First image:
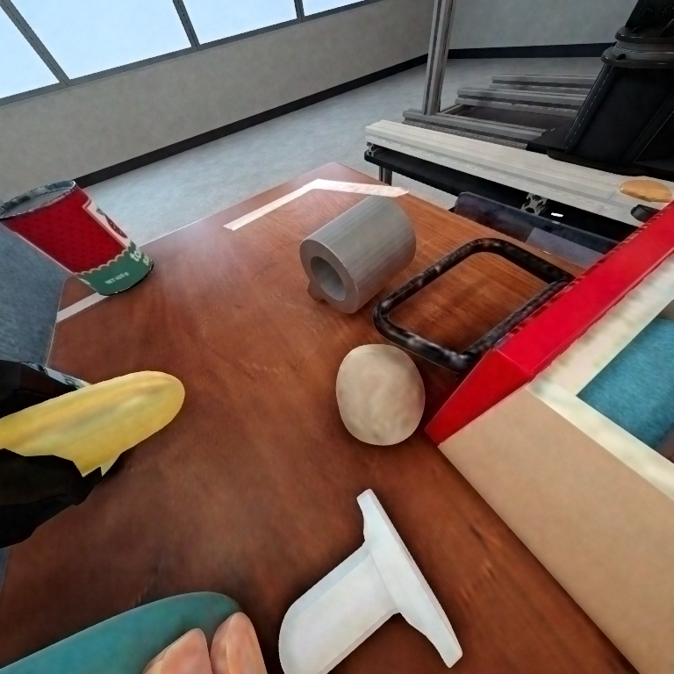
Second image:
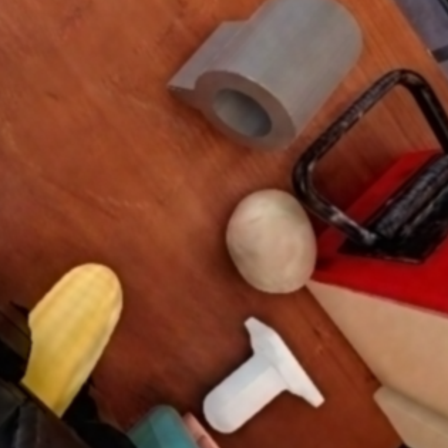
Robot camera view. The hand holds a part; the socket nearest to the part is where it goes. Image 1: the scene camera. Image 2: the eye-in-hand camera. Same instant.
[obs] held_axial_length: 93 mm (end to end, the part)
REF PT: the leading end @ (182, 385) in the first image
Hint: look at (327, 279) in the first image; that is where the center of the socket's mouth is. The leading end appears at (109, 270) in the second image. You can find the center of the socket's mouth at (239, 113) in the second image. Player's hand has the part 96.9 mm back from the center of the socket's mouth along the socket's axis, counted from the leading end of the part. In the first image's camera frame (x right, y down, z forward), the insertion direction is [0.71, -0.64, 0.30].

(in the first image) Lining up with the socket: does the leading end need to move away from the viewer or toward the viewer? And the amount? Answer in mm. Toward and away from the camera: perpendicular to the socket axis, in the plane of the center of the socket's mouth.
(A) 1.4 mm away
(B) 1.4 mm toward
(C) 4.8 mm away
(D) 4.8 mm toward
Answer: A
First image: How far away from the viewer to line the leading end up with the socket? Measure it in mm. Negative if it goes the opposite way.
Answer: 1.4
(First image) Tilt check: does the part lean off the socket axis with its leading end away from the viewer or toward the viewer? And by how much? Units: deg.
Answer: 15° away
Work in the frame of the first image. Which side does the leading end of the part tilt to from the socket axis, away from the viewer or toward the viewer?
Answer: away
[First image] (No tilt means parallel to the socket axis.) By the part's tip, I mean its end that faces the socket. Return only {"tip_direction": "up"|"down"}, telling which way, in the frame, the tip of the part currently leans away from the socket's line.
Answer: {"tip_direction": "down"}
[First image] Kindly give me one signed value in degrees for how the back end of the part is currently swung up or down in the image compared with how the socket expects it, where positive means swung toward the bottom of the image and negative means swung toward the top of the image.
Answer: -16°
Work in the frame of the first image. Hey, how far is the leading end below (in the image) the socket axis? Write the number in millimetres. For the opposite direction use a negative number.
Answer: -2.5
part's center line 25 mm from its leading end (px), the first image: (117, 414)
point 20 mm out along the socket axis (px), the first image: (303, 298)
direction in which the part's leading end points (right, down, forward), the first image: [0.73, -0.38, 0.57]
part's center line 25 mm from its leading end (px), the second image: (74, 319)
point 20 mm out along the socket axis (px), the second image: (215, 143)
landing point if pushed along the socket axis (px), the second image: (242, 111)
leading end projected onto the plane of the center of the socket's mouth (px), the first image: (325, 275)
